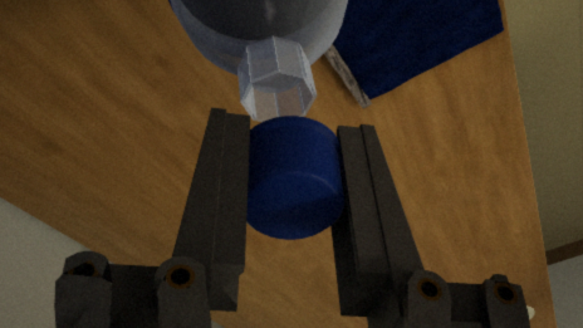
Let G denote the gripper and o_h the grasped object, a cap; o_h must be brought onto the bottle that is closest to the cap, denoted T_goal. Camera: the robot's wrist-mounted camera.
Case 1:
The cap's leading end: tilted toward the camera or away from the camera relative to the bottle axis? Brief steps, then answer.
Leading end at x=289, y=156
20 mm back along its center line: x=292, y=202
If it were straight, that would be at x=298, y=207
The difference has a component of 4.9 px toward the camera
At about 1.92 px/mm, that's 4.9 / 1.92 = 2.6 mm
Its rear end leans asin(2.6 / 20) = 7° that way, so its leading end points away from the camera
So: Away
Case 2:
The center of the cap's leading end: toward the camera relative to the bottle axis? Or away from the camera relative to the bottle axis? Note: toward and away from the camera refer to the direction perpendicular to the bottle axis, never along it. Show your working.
Leading end at x=289, y=156, bottle at x=278, y=99
Gap along the axis ≈ 29.9 mm
Pushed straight on, it lands at x=279, y=94
Its miss has a component of 4.5 px toward the camera
Scale that way ≈ 2.02 px/mm
Offset = 4.5 / 2.02 = 2.2 mm
So: Toward
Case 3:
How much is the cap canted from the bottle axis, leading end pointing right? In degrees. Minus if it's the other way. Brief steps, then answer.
Leading end at x=289, y=156
20 mm back along its center line: x=292, y=202
If it were straight, that would be at x=298, y=207
The difference has a component of 5.1 px left
At about 3.37 px/mm, that's 5.1 / 3.37 = 1.5 mm
Its rear end leans asin(1.5 / 20) = 4° that way, so its leading end points right
So: 4
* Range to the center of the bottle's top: 19.0 cm
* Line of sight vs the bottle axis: 43°
